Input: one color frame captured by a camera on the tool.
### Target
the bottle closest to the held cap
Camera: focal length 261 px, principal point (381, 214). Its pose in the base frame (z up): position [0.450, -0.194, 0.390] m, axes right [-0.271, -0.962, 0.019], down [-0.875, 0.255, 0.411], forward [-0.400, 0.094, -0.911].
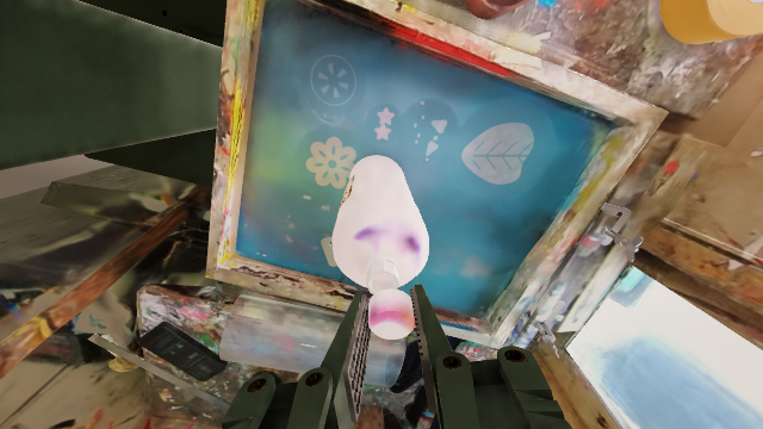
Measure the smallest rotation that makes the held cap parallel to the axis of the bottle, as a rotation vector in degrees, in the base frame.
[1, 1, 0]

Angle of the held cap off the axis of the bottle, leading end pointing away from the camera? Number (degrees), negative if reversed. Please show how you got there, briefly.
Leading end at (390, 305)
10 mm back along its center line: (391, 317)
If it were straight, that would be at (391, 317)
The difference has a component of 0.3 px further from the camera
At about 1.26 px/mm, that's 0.3 / 1.26 = 0.2 mm
Its back end leans asin(0.2 / 10) = 1° that way, so its leading end points nearer to the camera
Answer: -1

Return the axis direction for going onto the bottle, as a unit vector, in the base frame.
[0.00, 0.00, -1.00]

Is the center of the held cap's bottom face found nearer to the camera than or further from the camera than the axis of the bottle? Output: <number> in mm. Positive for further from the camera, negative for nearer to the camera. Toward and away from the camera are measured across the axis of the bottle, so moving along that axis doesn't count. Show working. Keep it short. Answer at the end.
Leading end at (390, 305), bottle at (382, 284)
Gap along the axis ≈ 14.5 mm
Pushed straight on, it lands at (389, 289)
Its miss has a component of 5.5 px further from the camera
Scale that way ≈ 1.18 px/mm
Offset = 5.5 / 1.18 = 4.7 mm
Answer: 4.7

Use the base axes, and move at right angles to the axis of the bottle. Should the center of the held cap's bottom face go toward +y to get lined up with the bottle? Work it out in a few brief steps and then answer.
Move to the right ≈ -4.5 mm, along [-0.22, -0.98, 0.00]
Move further from the camera ≈ -4.7 mm, along [-0.98, 0.22, 0.00]
y: -4.5 × -0.98 + -4.7 × 0.22 = 3.4 mm
Answer: Yes
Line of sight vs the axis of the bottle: 39°
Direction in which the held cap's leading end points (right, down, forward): [-0.01, -0.44, 0.90]
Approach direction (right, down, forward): [-0.02, -0.41, 0.91]
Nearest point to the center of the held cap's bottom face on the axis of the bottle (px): (383, 299)
